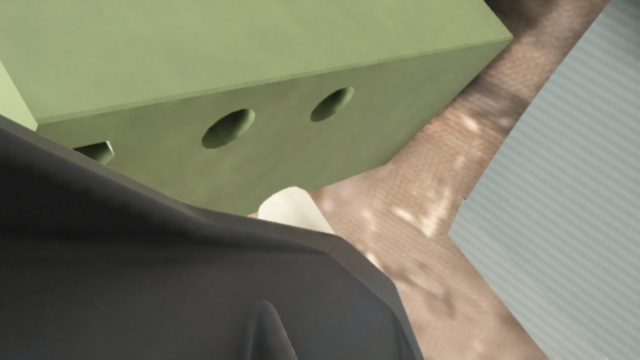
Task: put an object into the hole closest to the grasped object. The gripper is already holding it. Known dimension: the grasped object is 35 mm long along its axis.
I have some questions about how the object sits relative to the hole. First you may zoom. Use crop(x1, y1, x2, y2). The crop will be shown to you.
crop(130, 70, 320, 260)
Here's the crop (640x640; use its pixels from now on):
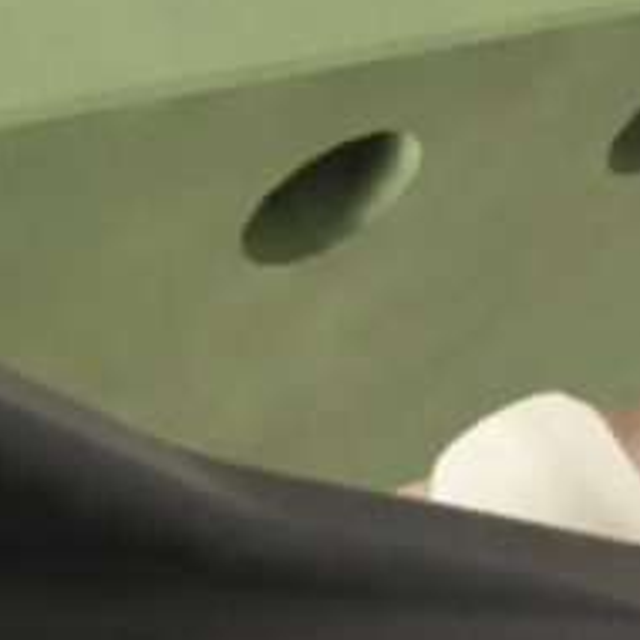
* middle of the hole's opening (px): [331, 199]
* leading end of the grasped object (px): [493, 428]

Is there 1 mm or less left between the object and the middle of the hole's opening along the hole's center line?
no
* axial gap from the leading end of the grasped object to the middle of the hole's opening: 12 mm
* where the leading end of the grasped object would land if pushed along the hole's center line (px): [346, 208]

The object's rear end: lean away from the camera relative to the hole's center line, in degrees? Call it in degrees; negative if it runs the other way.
+2

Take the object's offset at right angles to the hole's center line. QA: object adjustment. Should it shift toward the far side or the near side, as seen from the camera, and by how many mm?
Near side, 2 mm

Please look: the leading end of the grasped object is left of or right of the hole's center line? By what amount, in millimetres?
0 mm
